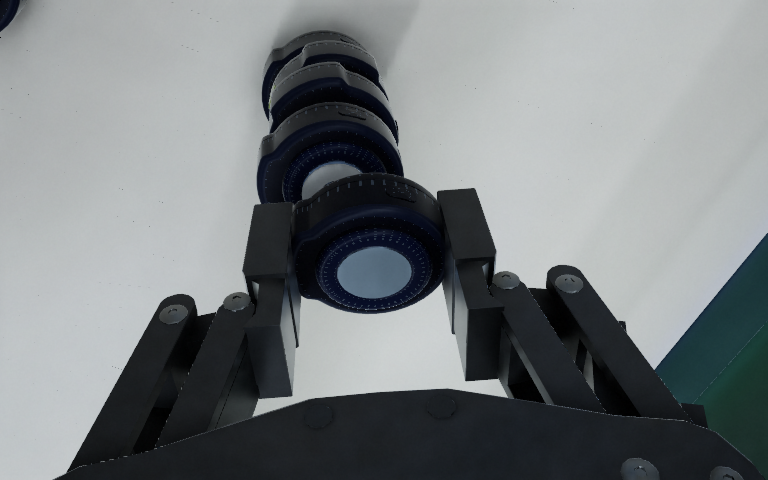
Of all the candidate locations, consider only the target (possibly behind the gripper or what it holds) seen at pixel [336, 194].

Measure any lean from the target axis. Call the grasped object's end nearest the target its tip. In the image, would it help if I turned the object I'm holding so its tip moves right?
No

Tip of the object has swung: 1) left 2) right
2

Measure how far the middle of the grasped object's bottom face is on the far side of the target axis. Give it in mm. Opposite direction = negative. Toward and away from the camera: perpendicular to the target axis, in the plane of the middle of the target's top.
3

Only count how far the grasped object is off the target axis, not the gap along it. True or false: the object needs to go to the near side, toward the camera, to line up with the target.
True

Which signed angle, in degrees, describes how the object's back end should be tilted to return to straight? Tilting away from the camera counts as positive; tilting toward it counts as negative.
-9°

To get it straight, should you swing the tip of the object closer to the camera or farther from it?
farther

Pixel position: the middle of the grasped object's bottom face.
(366, 229)

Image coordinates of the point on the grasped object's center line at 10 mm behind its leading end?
(369, 265)

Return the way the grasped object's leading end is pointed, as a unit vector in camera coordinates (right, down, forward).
[-0.07, -0.70, 0.71]

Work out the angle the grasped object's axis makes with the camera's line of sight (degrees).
44

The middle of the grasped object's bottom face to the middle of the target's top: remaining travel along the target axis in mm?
10 mm

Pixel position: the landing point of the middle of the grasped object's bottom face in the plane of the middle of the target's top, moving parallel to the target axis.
(361, 202)
